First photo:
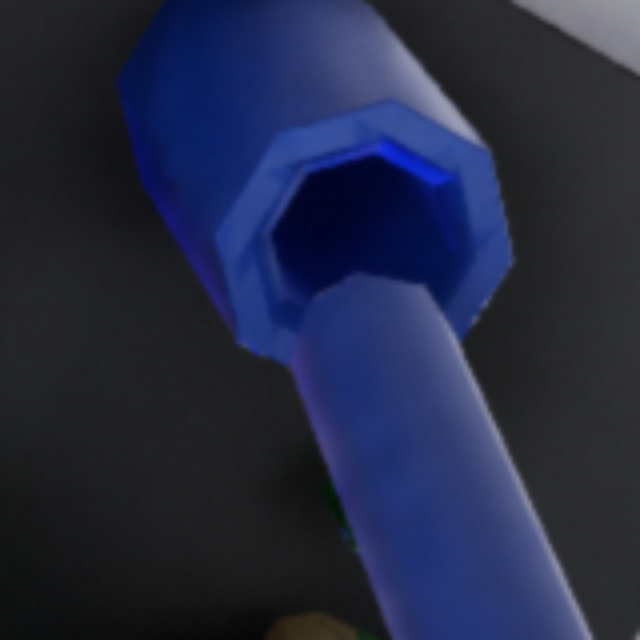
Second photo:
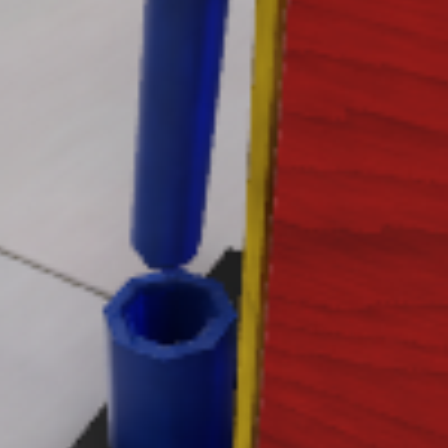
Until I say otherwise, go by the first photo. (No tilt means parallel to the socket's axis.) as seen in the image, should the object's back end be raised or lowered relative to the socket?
it should be raised.
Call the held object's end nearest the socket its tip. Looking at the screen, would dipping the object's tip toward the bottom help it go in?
Yes
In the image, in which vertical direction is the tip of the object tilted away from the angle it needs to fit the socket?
Up
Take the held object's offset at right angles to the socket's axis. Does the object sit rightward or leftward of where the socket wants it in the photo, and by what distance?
Leftward, 3.8 mm
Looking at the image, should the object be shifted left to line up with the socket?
No
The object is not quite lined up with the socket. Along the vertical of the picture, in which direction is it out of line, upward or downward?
Upward
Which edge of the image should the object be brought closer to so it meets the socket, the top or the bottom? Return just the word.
bottom
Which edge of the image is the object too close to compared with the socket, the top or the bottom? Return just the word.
top
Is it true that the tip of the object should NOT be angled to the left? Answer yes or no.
no
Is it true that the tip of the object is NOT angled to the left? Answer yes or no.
yes
